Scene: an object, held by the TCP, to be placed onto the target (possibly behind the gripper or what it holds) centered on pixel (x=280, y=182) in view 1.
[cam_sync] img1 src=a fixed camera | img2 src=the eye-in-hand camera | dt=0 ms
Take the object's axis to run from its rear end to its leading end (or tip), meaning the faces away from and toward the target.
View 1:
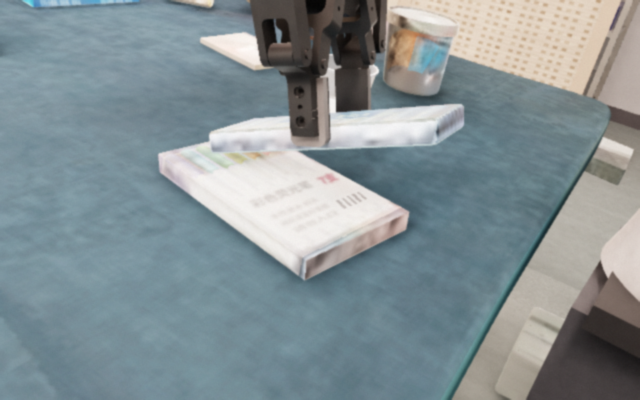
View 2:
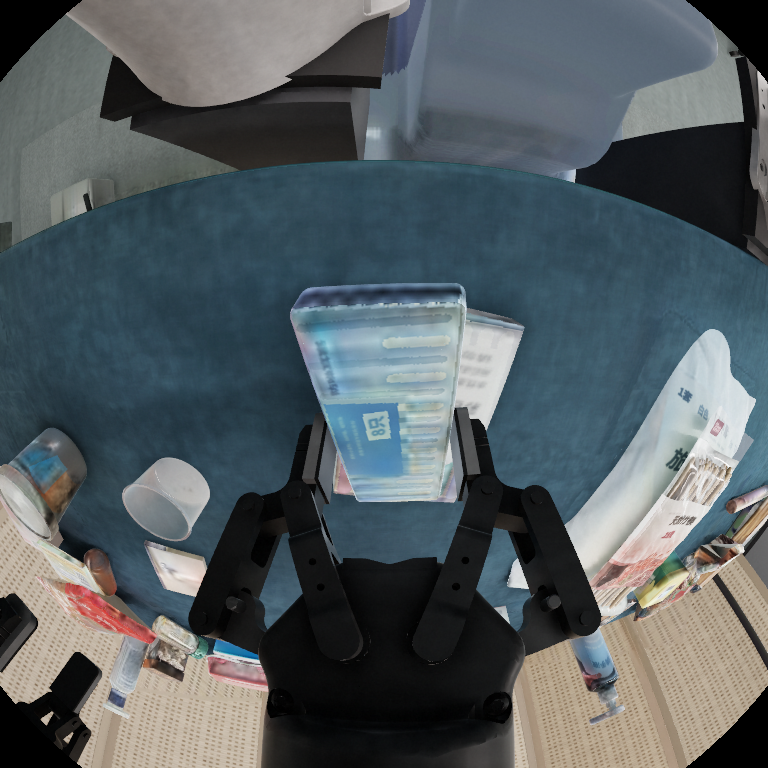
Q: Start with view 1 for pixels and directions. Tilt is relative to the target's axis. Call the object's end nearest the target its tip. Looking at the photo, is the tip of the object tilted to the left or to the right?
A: To the right.
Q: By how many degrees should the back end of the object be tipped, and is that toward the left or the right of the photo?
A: 18°, toward the right.
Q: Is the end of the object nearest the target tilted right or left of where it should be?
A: right
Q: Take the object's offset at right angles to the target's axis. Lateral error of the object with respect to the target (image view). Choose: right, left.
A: Right
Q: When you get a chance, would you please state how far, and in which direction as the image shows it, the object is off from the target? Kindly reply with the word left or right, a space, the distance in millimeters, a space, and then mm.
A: right 27 mm
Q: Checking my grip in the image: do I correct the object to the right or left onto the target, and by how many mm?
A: Left, 27 mm
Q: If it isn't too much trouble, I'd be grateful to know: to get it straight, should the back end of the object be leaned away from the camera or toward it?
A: Toward
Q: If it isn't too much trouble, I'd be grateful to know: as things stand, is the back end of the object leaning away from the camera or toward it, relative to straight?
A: Away
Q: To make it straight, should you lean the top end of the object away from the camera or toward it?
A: toward
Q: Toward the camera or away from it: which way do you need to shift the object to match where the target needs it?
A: Toward
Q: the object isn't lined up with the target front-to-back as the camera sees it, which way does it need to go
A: forward, toward the camera
